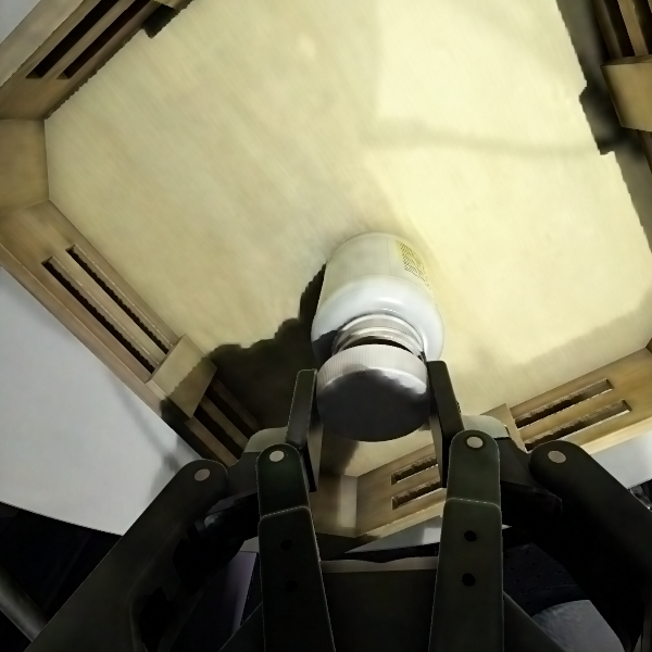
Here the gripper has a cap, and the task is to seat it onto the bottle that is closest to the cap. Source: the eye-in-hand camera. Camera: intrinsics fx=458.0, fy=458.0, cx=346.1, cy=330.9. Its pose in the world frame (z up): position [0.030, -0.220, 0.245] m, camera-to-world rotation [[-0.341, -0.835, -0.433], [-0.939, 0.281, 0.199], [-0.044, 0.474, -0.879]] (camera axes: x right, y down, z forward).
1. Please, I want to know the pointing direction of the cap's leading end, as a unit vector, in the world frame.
[0.25, -0.05, -0.97]

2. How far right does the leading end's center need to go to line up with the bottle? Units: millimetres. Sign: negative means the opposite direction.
2

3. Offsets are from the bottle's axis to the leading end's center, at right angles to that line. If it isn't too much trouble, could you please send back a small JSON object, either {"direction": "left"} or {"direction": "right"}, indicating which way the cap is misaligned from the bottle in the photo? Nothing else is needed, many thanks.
{"direction": "left"}

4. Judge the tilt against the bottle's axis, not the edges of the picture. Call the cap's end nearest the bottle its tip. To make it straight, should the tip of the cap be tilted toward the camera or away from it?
The tip should be tilted 15° away from the camera.

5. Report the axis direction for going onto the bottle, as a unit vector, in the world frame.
[0.00, 0.00, -1.00]

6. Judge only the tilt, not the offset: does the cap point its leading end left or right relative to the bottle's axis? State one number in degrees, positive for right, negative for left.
-2

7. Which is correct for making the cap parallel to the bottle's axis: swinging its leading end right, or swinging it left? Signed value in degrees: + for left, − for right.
-2

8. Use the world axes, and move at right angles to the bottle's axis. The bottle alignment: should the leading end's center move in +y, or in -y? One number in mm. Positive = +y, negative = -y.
-1

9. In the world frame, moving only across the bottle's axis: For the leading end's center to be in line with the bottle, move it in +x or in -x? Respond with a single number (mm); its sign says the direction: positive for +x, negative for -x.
-2

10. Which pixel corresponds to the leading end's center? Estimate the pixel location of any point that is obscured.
[372, 384]

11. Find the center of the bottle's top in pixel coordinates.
[378, 376]

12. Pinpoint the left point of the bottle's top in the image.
[331, 376]

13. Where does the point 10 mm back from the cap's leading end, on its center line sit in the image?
[374, 406]

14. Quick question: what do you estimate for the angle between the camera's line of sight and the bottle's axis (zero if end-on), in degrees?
34

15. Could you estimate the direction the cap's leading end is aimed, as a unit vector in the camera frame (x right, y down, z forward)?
[0.00, -0.68, 0.73]

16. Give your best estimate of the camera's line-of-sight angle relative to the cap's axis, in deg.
50

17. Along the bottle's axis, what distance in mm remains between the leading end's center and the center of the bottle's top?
8 mm

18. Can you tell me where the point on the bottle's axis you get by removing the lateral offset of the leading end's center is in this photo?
[378, 388]

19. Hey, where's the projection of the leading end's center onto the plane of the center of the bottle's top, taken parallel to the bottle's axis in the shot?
[372, 371]
